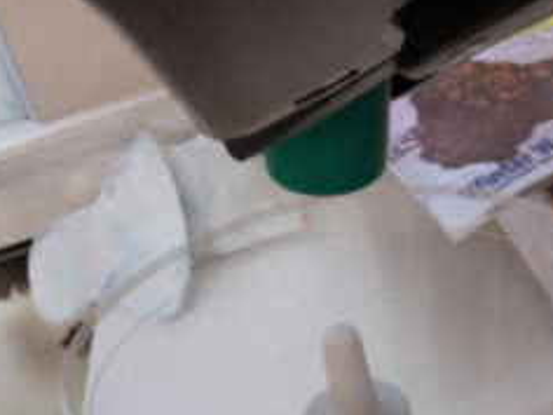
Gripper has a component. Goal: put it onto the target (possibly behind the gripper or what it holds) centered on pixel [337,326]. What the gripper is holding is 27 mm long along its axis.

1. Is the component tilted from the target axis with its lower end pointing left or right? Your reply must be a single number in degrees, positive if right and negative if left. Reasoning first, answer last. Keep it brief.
Lower end at [327, 162]
10 mm back along its center line: [323, 94]
If it were straight, that would be at [307, 91]
The difference has a component of 14.6 px right
At about 7.61 px/mm, that's 14.6 / 7.61 = 1.9 mm
Its tail end leans asin(1.9 / 10) = 11° that way, so its lower end points left
Final answer: -11

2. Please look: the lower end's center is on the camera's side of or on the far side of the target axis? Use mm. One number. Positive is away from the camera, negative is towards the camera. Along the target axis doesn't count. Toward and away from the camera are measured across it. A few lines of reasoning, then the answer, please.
Lower end at [327, 162], target at [337, 326]
Gap along the axis ≈ 26.4 mm
Pushed straight on, it lands at [367, 332]
Its miss has a component of 11.8 px towards the camera
Scale that way ≈ 3.41 px/mm
Offset = 11.8 / 3.41 = 3.5 mm
Final answer: -3.5

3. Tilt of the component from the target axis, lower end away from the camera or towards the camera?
away
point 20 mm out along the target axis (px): [307, 204]
